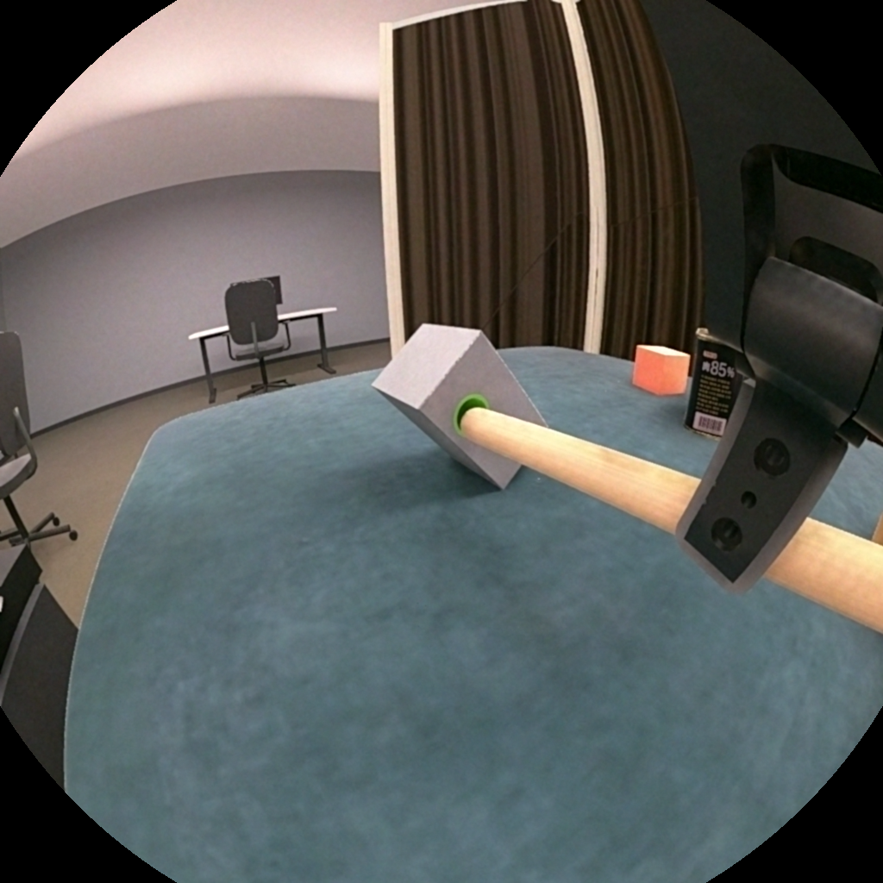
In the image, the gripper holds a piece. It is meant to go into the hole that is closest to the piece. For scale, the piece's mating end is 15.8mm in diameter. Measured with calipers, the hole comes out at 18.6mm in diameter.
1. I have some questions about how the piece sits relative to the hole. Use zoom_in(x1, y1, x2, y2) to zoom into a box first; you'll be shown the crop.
zoom_in(390, 360, 550, 520)
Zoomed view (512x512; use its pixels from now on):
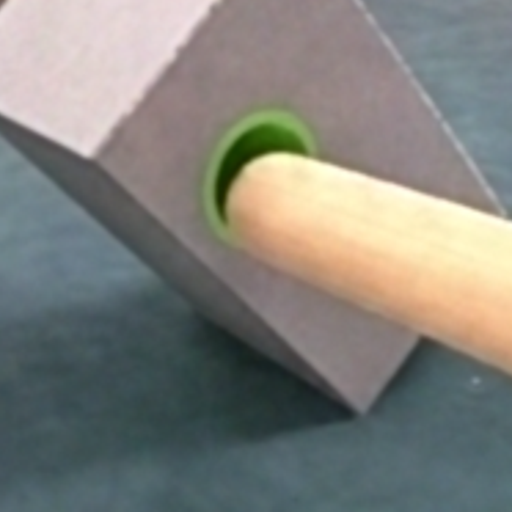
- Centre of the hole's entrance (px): x=263, y=181
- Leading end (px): x=263, y=202
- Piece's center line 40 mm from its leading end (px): x=437, y=265
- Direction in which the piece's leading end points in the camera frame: [-0.43, -0.22, 0.87]
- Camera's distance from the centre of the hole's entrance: 17.3 cm
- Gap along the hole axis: 7 mm
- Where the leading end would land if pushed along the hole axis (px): x=236, y=189
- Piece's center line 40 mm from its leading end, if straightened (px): x=465, y=298
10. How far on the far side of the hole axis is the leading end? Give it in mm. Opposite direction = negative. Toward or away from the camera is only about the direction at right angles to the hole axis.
-4
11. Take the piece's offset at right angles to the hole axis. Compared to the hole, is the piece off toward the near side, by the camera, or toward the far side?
Toward the near side, 4 mm.
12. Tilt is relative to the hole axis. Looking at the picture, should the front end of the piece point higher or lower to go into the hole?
higher
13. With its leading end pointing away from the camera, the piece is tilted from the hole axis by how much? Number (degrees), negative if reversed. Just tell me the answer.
10
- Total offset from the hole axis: 5 mm
